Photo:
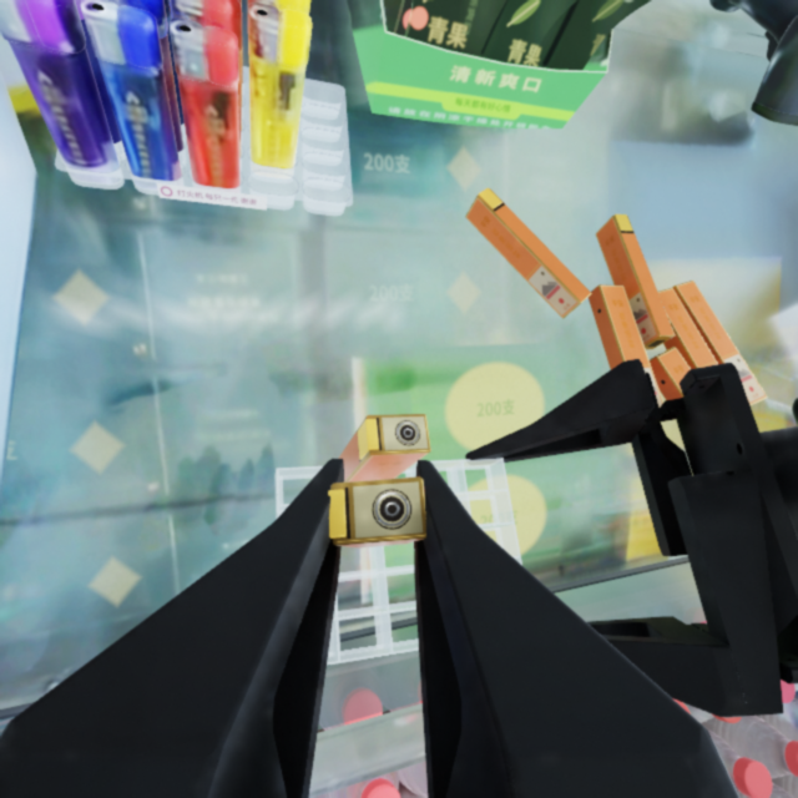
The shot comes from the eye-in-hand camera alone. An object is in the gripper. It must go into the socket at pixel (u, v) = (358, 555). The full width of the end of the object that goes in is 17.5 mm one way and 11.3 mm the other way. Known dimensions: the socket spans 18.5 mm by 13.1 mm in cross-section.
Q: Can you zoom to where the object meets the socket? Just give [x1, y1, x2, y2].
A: [310, 430, 530, 650]
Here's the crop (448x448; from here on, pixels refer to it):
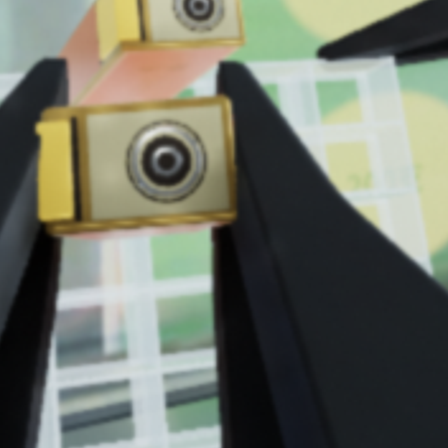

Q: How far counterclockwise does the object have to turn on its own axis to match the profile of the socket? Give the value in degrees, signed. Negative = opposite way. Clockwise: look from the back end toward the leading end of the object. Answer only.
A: 1.3

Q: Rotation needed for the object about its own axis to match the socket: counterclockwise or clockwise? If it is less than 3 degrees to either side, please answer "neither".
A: neither

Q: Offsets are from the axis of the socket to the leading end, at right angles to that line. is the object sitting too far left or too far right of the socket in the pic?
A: too far right

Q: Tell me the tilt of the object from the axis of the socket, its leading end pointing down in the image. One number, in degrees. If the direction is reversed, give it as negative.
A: -4.1

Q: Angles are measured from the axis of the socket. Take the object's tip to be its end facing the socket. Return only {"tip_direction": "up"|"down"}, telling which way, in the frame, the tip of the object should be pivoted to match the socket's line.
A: {"tip_direction": "down"}

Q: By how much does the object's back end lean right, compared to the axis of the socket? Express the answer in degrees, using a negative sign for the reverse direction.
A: -13.9

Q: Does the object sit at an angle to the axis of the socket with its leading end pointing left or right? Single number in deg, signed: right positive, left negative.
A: 13.9

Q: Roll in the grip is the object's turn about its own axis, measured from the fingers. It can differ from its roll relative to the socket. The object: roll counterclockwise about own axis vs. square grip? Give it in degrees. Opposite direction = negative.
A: 5.8

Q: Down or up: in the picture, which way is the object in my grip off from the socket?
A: up

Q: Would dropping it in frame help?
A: Yes
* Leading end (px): (144, 201)
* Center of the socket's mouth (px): (98, 256)
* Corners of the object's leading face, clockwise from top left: (90, 171), (193, 163), (198, 232), (93, 241)
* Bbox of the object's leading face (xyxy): [90, 163, 198, 241]
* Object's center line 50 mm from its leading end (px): (142, 183)
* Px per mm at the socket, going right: 5.3
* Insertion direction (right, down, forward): [-0.27, 0.35, 0.90]
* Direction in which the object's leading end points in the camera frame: [-0.03, 0.30, 0.95]

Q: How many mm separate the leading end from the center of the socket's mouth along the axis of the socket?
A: Unclear from nearly end-on: probably 12 to 33 mm. A side view would settle it.
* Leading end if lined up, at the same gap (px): (128, 246)
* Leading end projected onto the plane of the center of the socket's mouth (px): (113, 216)
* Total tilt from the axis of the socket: 14.5 degrees
